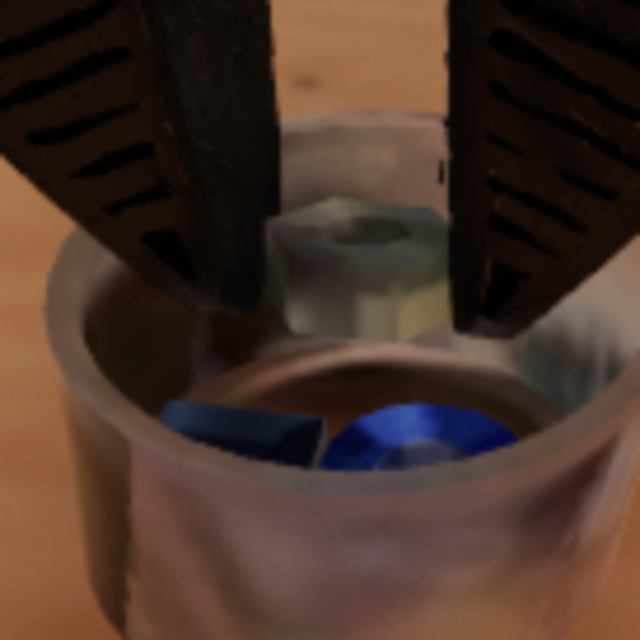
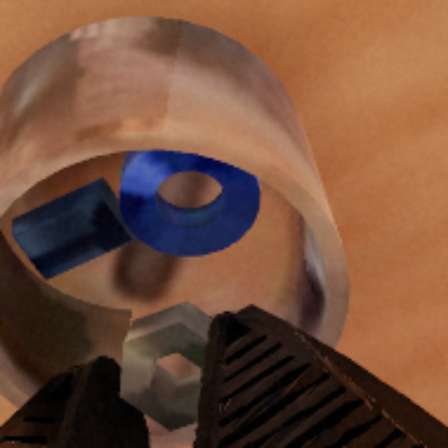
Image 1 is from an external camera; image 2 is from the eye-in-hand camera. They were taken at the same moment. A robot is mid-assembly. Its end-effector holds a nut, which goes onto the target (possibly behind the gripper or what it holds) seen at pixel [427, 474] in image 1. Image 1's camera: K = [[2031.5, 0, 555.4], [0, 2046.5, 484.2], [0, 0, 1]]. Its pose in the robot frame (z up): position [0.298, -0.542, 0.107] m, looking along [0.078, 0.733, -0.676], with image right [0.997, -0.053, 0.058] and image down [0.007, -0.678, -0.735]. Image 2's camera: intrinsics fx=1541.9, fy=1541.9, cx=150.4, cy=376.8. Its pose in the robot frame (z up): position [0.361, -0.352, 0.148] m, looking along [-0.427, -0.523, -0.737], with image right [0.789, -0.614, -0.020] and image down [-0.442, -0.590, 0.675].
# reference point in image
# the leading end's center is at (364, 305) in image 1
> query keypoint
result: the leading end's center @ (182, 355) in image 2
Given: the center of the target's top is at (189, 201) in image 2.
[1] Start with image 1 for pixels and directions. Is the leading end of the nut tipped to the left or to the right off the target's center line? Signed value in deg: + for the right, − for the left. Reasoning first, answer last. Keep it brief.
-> Leading end at (364, 305)
10 mm back along its center line: (367, 153)
If it were straight, that would be at (363, 173)
The difference has a component of 3.2 px to the right
At about 16.34 px/mm, that's 3.2 / 16.34 = 0.2 mm
Its tail end leans asin(0.2 / 10) = 1° that way, so its leading end points to the left
=> -1
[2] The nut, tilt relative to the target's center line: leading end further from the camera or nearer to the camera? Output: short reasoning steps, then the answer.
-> Leading end at (364, 305)
10 mm back along its center line: (367, 153)
If it were straight, that would be at (363, 173)
The difference has a component of 25.5 px further from the camera
At about 9.23 px/mm, that's 25.5 / 9.23 = 2.8 mm
Its tail end leans asin(2.8 / 10) = 16° that way, so its leading end points nearer to the camera
=> nearer
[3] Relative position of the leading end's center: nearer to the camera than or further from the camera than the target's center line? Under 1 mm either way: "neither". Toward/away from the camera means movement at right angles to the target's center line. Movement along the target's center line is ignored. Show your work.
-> Image 1: leading end at (364, 305), target at (427, 474)
Image 2: leading end at (182, 355), target at (189, 201)
Let g be the gap along the axis, d the offset away from image 1's camera, and s the offset to the right in image 1
s ≈ -4.4 mm
In image 1 it looks 10.7 mm out along the axis: 0.74 g + 0.67 d + 0.01 s = 10.7
In image 2 it looks 16.2 mm out along the axis: 0.59 g - 0.65 d - 0.49 s = 16.2
Solving: g = 18.7 mm, d = -4.6 mm
=> nearer
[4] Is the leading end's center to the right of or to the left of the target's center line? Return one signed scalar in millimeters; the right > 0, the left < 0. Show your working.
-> Leading end at (364, 305), target at (427, 474)
Gap along the axis ≈ 18.9 mm
Pushed straight on, it lands at (365, 519)
Its miss has a component of 61.5 px to the left
Scale that way ≈ 14.04 px/mm
Offset = 61.5 / 14.04 = 4.4 mm
=> -4.4
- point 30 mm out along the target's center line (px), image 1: (435, 117)
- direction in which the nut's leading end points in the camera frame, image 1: [-0.06, 0.89, 0.44]
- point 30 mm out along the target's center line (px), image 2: (188, 382)
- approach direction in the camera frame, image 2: [0.02, -0.68, 0.74]
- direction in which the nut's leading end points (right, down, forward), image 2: [0.17, -0.48, 0.86]
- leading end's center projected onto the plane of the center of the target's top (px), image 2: (183, 246)
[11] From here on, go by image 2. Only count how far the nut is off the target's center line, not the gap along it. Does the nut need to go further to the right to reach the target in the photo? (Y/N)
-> Y
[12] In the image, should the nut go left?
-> No
